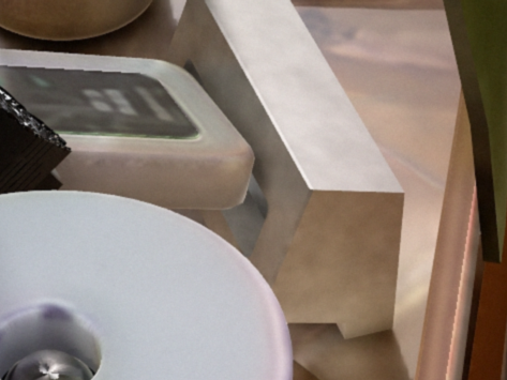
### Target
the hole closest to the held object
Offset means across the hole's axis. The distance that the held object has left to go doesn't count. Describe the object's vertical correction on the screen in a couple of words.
Move it down
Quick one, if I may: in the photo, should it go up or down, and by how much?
Down, 6.3 mm
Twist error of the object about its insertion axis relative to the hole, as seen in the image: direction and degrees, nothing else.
counterclockwise 11°
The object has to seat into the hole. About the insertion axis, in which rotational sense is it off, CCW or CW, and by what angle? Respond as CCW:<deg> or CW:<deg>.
CCW:11
